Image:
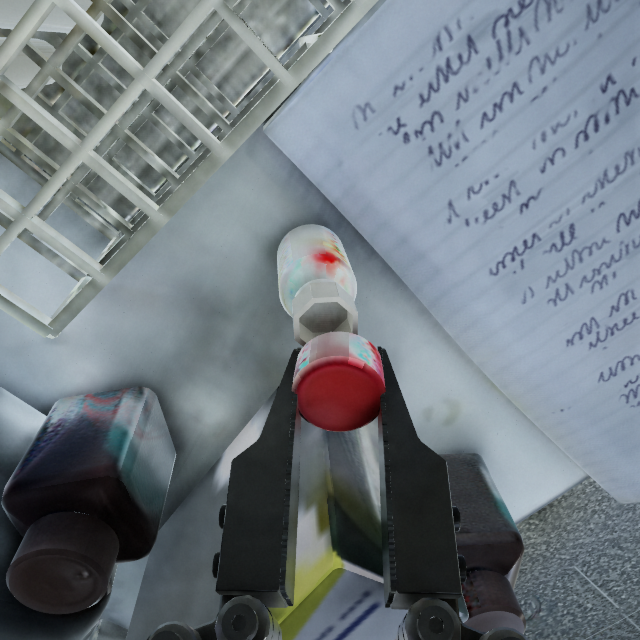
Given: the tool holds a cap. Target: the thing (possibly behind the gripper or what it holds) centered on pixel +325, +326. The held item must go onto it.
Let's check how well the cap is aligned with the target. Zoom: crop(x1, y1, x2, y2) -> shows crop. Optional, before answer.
crop(190, 230, 420, 460)
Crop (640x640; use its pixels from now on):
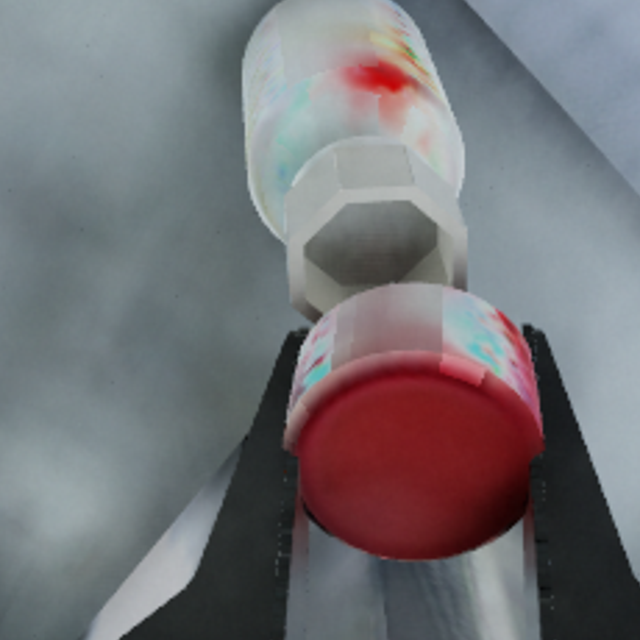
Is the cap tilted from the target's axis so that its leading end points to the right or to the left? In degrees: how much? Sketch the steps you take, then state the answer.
Leading end at (415, 384)
10 mm back along its center line: (413, 448)
If it were straight, that would be at (429, 444)
The difference has a component of 16.7 px to the left
At about 11.37 px/mm, that's 16.7 / 11.37 = 1.5 mm
Its tail end leans asin(1.5 / 10) = 9° that way, so its leading end points to the right
Answer: Right, 9 degrees
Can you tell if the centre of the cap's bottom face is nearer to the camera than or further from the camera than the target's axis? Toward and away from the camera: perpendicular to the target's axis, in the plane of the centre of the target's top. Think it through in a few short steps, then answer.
Leading end at (415, 384), target at (378, 267)
Gap along the axis ≈ 4.6 mm
Pushed straight on, it lands at (410, 359)
Its miss has a component of 95.9 px further from the camera
Scale that way ≈ 9.15 px/mm
Offset = 95.9 / 9.15 = 10.5 mm
Answer: Further
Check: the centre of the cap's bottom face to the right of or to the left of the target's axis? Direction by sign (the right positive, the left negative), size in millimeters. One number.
1.1
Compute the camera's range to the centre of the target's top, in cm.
14.0 cm
